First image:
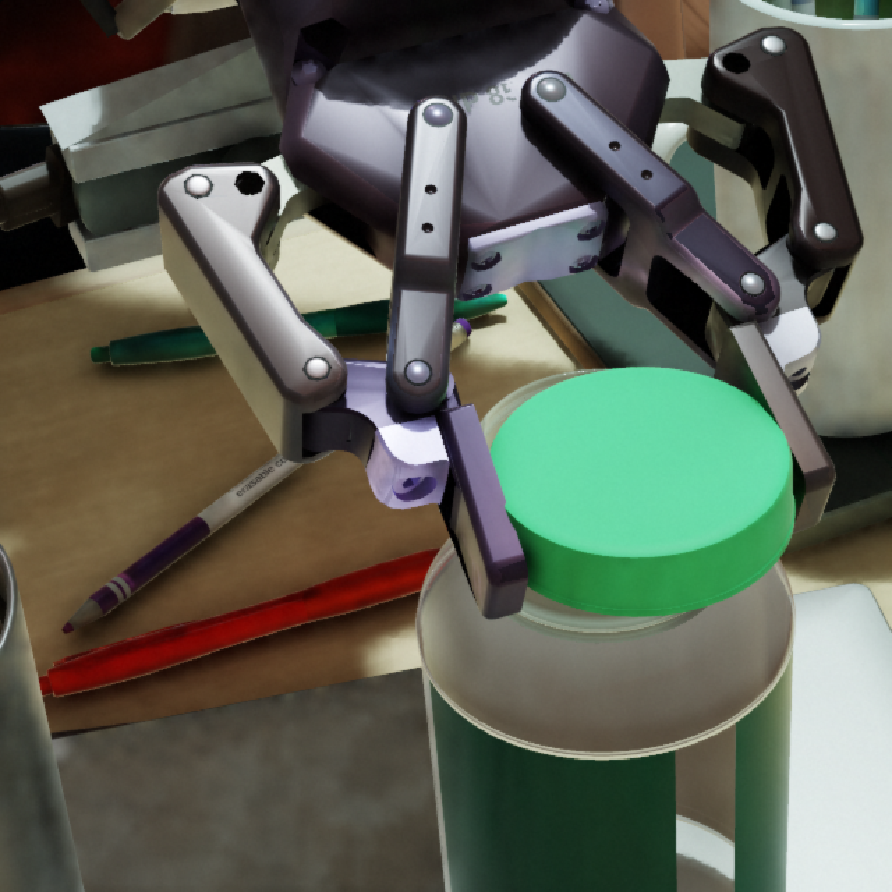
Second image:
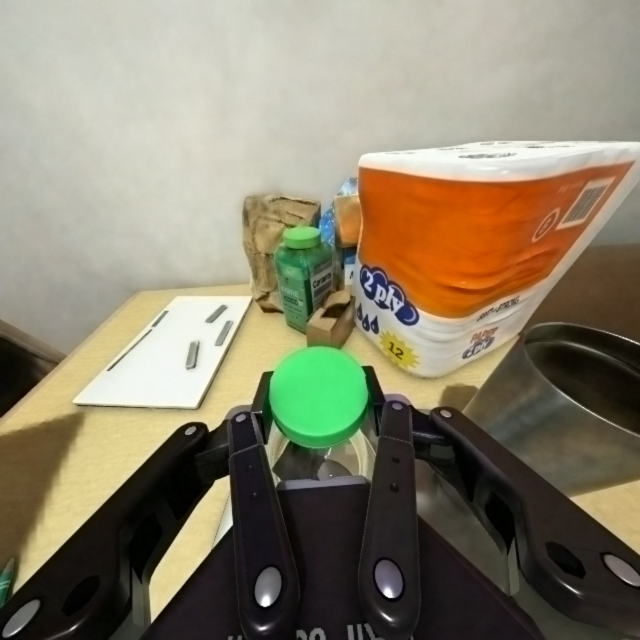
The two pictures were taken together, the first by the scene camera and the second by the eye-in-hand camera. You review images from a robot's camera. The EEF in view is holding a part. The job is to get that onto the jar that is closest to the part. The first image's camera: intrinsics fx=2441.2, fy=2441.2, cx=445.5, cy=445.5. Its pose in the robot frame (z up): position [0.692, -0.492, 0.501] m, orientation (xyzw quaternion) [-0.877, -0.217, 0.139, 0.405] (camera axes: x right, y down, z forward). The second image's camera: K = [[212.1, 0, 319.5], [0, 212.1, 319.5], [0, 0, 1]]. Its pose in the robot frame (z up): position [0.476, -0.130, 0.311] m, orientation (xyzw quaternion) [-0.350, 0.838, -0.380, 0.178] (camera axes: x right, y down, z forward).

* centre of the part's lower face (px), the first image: (639, 511)
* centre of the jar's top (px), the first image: (598, 445)
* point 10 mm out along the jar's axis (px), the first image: (596, 407)
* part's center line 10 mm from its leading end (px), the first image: (638, 471)
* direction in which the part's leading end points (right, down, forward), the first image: [0.07, 0.78, 0.63]
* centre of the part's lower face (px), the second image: (319, 395)
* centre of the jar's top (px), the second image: (317, 447)
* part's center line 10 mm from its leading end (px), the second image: (318, 386)
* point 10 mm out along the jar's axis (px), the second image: (316, 440)
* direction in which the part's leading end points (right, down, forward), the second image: [0.03, 0.76, 0.65]
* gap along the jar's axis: 5.0 mm
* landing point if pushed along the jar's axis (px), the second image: (319, 399)
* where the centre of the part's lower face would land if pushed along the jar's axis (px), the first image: (640, 530)

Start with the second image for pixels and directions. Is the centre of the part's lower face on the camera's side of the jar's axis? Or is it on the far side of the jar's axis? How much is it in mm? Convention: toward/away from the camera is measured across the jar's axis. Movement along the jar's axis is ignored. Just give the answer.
far side, 27.3 mm

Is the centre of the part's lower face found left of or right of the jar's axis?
right

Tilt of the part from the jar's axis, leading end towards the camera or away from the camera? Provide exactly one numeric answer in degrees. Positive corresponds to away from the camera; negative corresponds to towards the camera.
0

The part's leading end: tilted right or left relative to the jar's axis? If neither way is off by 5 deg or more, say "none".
none

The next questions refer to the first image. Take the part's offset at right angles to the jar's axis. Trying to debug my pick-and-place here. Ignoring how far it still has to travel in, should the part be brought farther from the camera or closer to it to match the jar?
Farther

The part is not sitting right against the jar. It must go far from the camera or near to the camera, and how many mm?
Far from the camera, by 26.4 mm.
